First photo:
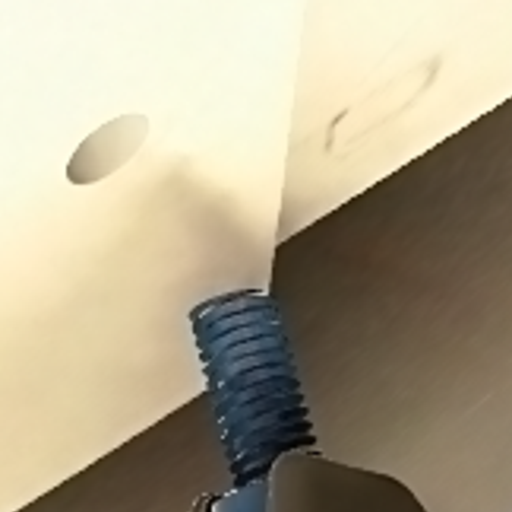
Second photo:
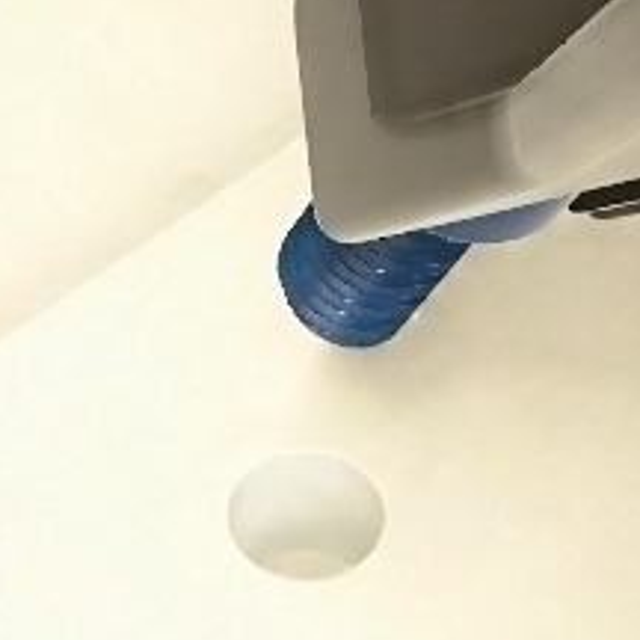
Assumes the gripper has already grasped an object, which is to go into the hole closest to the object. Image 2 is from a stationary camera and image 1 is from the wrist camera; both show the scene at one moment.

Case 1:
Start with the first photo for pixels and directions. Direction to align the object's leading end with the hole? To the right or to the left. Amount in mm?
left, 0.1 mm
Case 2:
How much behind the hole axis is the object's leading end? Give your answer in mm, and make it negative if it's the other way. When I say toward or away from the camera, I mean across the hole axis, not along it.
3.6
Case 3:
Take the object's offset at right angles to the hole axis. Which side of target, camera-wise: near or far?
Far.
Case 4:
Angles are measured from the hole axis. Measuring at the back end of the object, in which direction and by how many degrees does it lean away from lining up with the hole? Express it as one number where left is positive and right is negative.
+21.7°
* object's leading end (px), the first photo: (231, 305)
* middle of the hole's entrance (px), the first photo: (109, 150)
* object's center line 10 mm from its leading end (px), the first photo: (261, 410)
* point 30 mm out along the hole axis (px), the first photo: (305, 400)
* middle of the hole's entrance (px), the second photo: (305, 512)
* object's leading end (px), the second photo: (342, 282)
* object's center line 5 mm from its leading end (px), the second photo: (374, 241)
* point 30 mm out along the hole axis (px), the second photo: (313, 181)
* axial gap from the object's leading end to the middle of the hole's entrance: 18.0 mm
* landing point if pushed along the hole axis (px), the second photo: (335, 470)
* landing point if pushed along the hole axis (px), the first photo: (120, 163)
